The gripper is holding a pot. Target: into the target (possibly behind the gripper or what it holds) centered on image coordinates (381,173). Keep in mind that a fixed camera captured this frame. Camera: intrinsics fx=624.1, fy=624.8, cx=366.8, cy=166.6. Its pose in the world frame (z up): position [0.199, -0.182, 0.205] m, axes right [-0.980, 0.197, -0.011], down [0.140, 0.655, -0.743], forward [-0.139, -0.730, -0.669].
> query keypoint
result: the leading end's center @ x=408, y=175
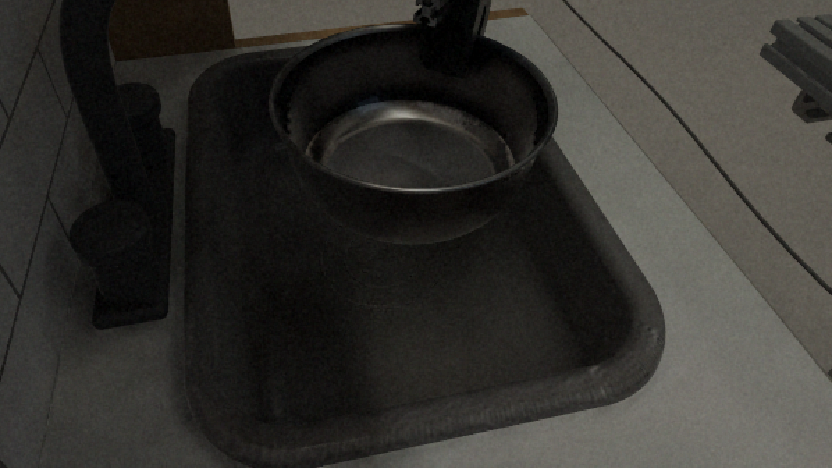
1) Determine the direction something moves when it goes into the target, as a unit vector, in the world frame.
[0.00, 0.00, -1.00]

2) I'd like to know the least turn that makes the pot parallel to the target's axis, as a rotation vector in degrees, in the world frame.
[0, 0, 0]

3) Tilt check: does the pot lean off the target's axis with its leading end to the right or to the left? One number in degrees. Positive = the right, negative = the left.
0

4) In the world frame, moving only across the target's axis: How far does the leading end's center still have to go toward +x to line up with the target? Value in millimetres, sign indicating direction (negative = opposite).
11.7

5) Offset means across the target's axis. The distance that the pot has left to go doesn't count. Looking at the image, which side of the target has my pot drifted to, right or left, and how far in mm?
Right, 12.5 mm

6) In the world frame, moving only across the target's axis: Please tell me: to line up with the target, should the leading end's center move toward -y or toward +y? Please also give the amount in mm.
4.8 mm -y
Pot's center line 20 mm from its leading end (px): x=409, y=142
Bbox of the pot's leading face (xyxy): [316, 120, 501, 245]
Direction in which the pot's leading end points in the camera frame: [0.02, 0.75, 0.67]
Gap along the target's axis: 0.3 mm
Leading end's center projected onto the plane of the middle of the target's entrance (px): x=408, y=176
